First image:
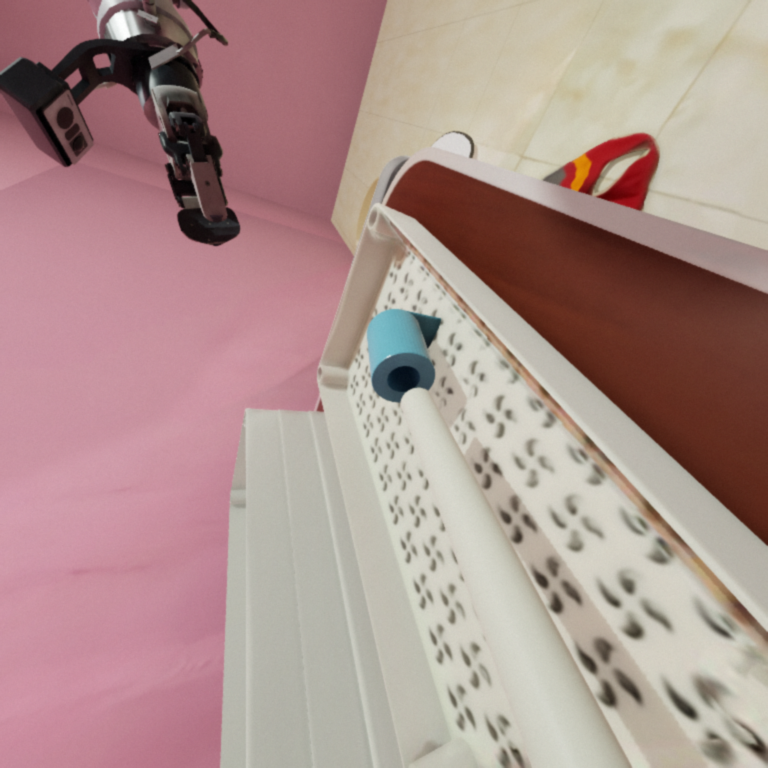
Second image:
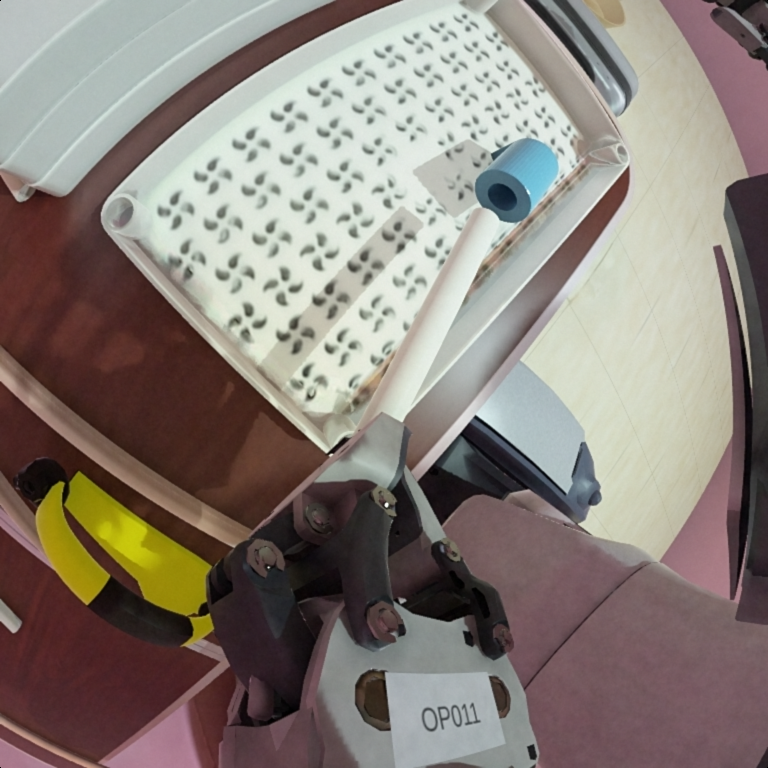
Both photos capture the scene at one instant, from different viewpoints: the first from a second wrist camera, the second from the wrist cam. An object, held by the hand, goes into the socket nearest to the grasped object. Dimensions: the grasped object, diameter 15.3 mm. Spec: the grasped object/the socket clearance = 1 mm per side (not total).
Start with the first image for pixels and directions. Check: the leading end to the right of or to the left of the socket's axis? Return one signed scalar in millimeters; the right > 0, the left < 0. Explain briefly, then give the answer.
Leading end at (416, 401), socket at (403, 379)
Gap along the axis ≈ 17.9 mm
Pushed straight in, it lands at (410, 378)
Its miss has a component of 7.0 px to the right
Scale that way ≈ 1.92 px/mm
Offset = 7.0 / 1.92 = 3.6 mm
Final answer: +3.6
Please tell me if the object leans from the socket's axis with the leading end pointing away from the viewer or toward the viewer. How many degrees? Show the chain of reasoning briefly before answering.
If it were straight, the object would be seen about 44° from end-on
It's seen about 36° from end-on
Its tail end leans 44 - 36 = 8° toward the viewer, so its leading end points away from the viewer
Final answer: away, 8°
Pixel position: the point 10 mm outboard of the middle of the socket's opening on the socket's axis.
(406, 391)
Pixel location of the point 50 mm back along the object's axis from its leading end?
(451, 479)
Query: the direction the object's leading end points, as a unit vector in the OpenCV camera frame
[-0.15, -0.49, 0.86]
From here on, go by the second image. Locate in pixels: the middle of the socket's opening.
(502, 197)
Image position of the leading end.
(485, 218)
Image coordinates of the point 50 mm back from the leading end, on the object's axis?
(447, 293)
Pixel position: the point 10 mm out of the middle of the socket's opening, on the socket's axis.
(494, 206)
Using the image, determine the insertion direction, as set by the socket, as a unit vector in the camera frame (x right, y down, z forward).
[0.59, -0.76, 0.27]
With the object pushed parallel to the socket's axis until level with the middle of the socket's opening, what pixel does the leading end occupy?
(499, 201)
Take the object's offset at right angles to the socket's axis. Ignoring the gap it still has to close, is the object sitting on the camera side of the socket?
No
